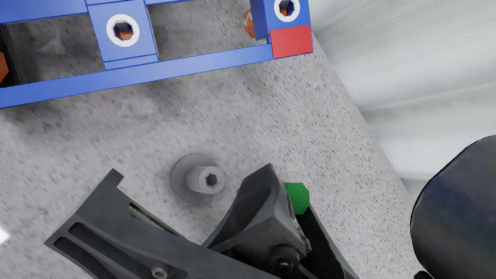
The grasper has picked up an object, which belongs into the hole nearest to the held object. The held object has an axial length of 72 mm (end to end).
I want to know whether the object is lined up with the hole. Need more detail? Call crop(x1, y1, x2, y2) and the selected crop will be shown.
crop(170, 150, 270, 250)
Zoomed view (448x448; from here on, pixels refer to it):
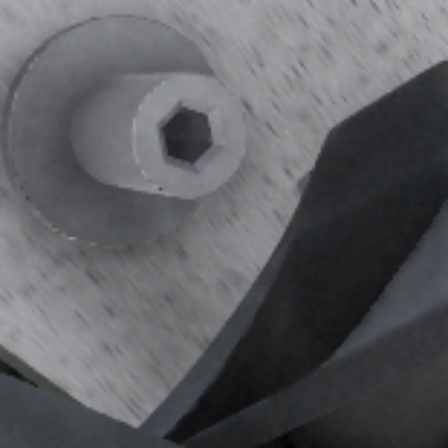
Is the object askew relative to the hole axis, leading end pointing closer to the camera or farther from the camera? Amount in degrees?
Unclear from this view: somewhere between 13 degrees closer and 30 degrees farther. A closer look or another angle would help.
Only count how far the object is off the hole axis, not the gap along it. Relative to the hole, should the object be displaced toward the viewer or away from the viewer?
Toward the viewer
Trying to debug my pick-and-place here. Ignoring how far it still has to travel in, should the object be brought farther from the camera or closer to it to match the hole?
Closer
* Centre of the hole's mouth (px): x=191, y=135
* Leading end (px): x=304, y=186
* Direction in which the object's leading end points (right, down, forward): [-0.45, 0.11, 0.89]
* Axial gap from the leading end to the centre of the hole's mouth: 26 mm
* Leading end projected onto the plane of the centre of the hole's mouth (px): x=235, y=176
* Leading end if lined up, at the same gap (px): x=255, y=140
